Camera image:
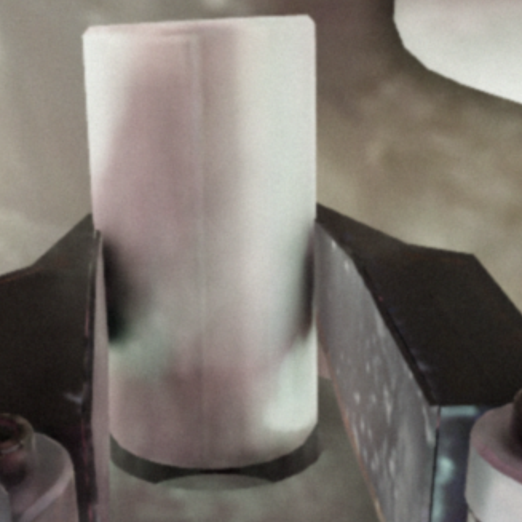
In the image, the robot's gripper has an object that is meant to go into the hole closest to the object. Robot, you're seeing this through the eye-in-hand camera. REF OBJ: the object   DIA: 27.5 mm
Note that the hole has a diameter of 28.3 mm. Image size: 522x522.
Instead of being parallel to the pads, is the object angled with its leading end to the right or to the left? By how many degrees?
1° left
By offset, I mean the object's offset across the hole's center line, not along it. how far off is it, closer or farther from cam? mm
farther, 1.5 mm
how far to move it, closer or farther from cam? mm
closer, 1.5 mm
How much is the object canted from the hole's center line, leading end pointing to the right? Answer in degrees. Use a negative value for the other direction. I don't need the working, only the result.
0
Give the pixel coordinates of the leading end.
(210, 423)
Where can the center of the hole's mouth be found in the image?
(213, 438)
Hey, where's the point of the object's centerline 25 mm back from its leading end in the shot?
(204, 238)
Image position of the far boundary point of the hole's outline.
(211, 396)
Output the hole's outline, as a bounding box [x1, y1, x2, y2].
[104, 396, 324, 491]
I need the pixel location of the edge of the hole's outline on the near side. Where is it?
(215, 491)
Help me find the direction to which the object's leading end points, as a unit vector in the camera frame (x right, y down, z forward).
[0.05, 0.97, 0.22]
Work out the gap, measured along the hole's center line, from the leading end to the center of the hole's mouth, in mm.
1.4
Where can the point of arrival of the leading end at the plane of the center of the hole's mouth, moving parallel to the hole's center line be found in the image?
(210, 433)
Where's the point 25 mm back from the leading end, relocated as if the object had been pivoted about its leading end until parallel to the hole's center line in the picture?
(202, 238)
